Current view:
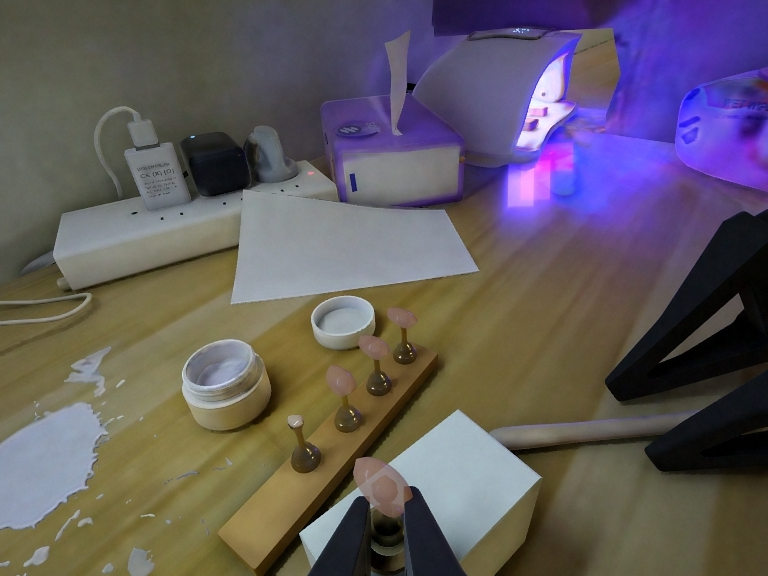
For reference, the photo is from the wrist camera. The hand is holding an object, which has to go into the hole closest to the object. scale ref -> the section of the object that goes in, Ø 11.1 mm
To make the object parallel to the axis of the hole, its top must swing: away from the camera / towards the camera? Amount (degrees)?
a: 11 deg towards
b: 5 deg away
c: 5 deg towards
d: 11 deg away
b
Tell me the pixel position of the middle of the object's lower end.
[388, 530]
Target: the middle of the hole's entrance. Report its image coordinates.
[387, 537]
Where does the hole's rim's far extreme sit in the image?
[384, 506]
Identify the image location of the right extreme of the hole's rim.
[418, 532]
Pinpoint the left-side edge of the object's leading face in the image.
[365, 534]
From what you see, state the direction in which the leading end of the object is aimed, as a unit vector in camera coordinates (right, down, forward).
[0.04, 0.76, 0.65]
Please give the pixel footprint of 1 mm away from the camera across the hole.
4.2
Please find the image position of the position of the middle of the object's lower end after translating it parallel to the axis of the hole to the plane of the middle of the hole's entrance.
[389, 538]
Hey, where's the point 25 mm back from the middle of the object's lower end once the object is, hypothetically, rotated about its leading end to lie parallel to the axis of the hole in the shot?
[382, 474]
